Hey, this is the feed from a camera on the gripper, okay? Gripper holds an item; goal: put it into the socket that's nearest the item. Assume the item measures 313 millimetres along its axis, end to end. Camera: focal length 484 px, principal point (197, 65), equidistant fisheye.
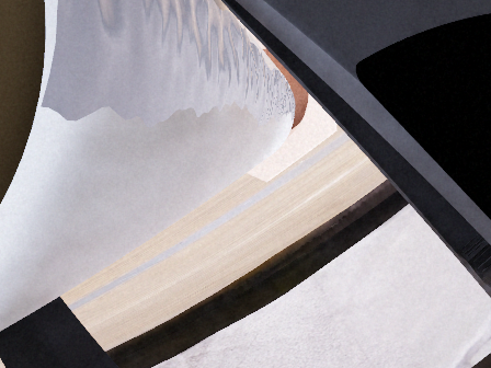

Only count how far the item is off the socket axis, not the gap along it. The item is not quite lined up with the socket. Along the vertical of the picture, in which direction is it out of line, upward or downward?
Downward
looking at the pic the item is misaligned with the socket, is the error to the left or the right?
to the left
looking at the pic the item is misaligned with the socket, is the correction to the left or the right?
to the right
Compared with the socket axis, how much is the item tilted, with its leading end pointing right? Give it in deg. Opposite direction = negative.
-2
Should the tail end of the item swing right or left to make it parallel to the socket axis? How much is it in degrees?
Left, 2 degrees
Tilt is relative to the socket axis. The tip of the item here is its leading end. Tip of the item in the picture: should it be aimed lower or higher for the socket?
higher
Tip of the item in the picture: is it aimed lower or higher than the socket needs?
lower
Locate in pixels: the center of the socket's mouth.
(255, 97)
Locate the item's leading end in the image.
(237, 109)
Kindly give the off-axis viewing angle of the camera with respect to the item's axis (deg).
10 degrees
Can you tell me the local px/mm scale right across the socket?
2.2
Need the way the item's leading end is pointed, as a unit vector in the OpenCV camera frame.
[0.25, 0.11, 0.96]
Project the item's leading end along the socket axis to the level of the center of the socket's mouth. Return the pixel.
(249, 104)
